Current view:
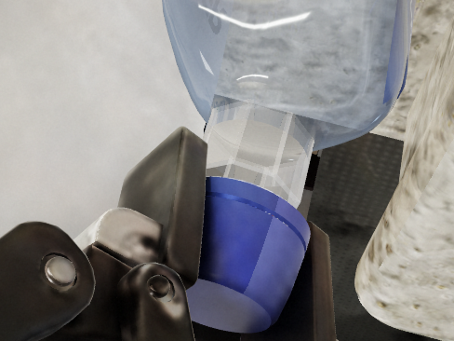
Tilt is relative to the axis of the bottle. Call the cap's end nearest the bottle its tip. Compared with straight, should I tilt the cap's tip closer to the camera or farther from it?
Farther from the camera.

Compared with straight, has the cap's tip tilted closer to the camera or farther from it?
Closer to the camera.

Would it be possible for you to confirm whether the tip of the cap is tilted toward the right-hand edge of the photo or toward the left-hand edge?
It is tilted toward the right-hand edge.

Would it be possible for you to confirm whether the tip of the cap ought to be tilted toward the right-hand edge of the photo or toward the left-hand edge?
It ought to be tilted toward the left-hand edge.

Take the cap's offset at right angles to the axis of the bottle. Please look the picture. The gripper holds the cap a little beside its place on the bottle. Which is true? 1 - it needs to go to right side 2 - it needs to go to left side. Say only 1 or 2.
2

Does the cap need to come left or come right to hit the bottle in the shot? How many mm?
Left, 0.6 mm
